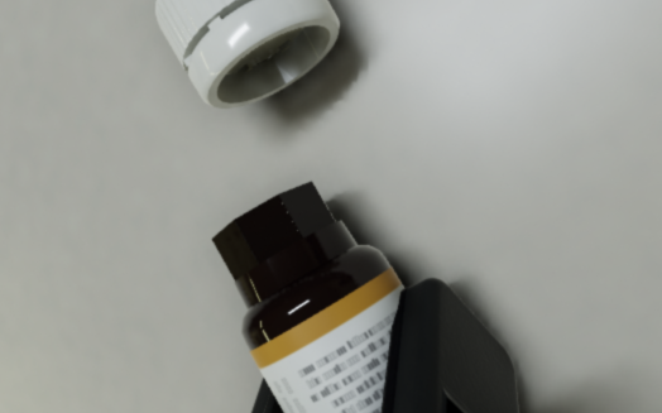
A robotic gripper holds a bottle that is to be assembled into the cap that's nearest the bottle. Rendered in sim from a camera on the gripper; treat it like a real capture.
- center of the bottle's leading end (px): (265, 211)
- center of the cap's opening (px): (274, 66)
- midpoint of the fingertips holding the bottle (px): (387, 361)
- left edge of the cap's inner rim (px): (218, 98)
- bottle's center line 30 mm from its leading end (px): (367, 387)
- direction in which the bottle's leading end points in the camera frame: [-0.51, -0.86, 0.07]
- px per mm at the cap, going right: 6.9
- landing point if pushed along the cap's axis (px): (210, 116)
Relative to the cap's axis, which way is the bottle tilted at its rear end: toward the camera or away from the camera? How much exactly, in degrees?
away, 1°
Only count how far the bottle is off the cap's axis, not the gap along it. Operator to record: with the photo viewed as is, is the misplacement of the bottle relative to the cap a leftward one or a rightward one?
Leftward
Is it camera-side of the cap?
No.
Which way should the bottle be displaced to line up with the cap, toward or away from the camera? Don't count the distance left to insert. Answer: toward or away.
toward
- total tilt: 1°
